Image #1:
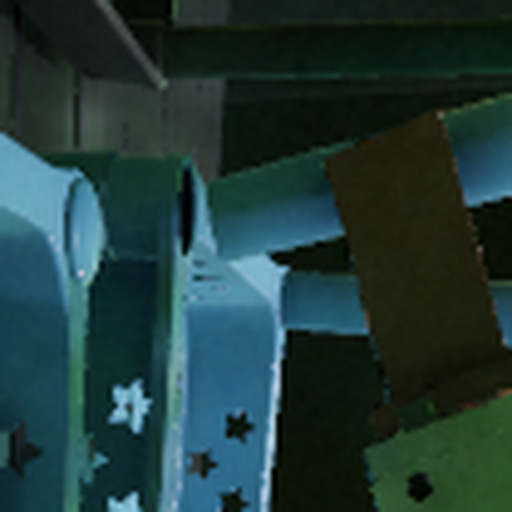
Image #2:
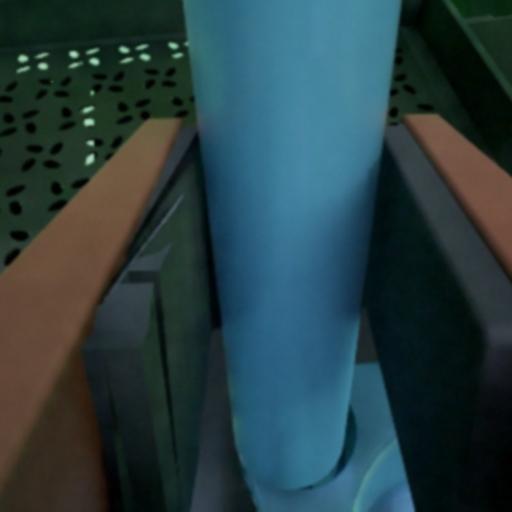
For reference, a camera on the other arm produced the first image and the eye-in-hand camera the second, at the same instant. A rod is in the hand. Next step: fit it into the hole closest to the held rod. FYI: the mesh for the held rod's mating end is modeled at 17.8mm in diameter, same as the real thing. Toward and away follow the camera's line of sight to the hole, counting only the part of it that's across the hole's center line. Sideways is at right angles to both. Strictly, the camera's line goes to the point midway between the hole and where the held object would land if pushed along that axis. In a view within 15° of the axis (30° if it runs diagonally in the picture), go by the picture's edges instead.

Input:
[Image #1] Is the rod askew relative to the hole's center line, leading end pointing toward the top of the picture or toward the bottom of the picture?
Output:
Down

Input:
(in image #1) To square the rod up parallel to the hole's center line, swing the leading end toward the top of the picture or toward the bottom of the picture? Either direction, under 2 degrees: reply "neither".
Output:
Up

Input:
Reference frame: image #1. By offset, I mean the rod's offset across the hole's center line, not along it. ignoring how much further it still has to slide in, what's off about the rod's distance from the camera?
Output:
it's too close
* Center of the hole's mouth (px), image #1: x=187, y=209
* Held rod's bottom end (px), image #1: x=211, y=224
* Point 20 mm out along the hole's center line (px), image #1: x=267, y=213
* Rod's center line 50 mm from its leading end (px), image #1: x=418, y=170
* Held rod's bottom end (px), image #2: x=289, y=438
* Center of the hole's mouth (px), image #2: x=301, y=426
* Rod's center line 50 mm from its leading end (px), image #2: x=290, y=180
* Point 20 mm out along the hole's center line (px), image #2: x=306, y=384
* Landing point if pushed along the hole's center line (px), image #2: x=288, y=450
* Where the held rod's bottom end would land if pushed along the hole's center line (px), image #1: x=183, y=223

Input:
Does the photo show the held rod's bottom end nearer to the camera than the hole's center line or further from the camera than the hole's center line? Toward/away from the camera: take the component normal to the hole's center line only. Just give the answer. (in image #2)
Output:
Nearer

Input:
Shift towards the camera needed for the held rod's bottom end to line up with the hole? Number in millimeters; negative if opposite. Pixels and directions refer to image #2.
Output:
-4.1
